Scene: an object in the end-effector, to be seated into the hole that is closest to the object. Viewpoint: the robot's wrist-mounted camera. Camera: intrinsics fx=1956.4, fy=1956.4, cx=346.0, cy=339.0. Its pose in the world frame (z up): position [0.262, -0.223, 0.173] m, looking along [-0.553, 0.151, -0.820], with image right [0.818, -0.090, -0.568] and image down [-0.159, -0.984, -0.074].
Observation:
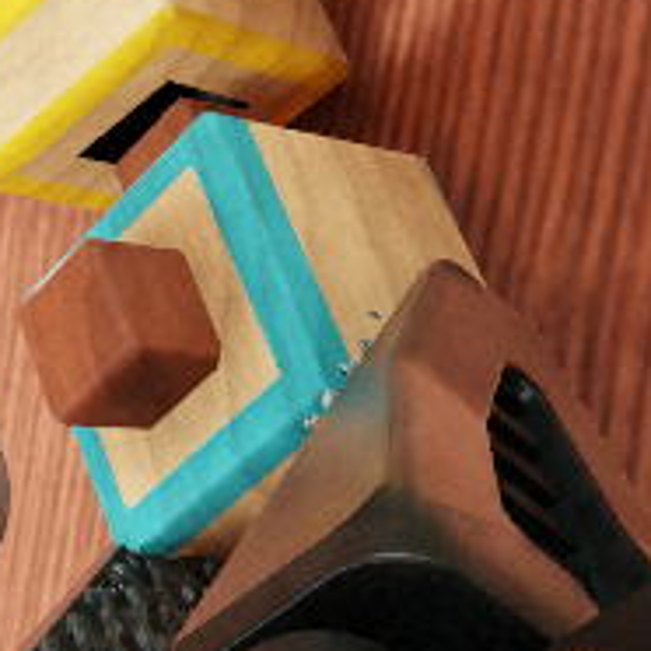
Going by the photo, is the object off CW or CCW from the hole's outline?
It's off 7° CCW.
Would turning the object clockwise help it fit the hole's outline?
Yes.
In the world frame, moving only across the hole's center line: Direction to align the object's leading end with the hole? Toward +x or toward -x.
-x
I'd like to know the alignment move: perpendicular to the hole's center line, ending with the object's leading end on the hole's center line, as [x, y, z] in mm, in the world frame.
[-1.6, -0.6, 0.8]
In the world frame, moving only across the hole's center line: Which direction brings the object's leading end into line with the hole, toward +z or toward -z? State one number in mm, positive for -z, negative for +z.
-0.8
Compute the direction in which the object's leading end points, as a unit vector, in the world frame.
[-0.40, 0.91, -0.07]
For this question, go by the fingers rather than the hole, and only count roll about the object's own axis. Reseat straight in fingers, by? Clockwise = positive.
+6°
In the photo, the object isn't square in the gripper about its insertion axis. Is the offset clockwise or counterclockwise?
Counterclockwise
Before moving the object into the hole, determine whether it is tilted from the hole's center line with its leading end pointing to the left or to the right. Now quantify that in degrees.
0°
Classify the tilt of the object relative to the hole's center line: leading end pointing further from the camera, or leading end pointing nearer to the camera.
further
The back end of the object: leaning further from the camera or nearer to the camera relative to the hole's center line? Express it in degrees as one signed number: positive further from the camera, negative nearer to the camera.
-5
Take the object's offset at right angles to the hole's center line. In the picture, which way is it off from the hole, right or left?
right
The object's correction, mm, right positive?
-1.9 mm
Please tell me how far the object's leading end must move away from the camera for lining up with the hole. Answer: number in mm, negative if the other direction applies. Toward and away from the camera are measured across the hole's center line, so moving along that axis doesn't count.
0.2
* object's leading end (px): (187, 136)
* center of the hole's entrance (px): (165, 130)
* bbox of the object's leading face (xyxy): [101, 85, 272, 182]
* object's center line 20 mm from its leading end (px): (253, 292)
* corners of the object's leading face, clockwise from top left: (177, 85), (272, 106), (196, 182), (101, 166)
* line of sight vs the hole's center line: 62°
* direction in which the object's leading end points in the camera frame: [-0.37, -0.83, 0.42]
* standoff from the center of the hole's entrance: 1.8 mm
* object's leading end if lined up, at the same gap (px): (171, 144)
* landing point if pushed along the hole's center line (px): (181, 122)
